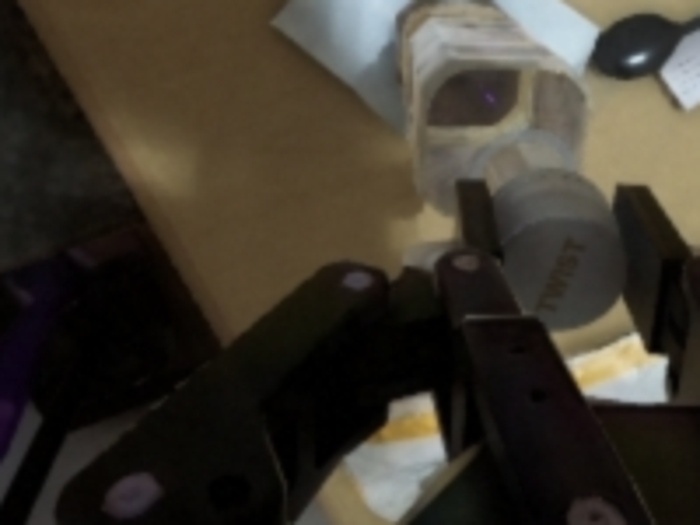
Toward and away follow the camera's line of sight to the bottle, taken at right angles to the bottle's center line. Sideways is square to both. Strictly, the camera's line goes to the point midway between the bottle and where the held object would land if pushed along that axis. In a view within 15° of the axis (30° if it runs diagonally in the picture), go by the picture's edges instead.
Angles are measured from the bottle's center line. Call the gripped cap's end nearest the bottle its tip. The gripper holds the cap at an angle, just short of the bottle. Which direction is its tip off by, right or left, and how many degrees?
Right, 6 degrees
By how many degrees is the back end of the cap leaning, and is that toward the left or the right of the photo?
6°, toward the left.
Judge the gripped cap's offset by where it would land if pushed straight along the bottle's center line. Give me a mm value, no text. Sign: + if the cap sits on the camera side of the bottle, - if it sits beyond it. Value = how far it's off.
6.5
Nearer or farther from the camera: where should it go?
farther
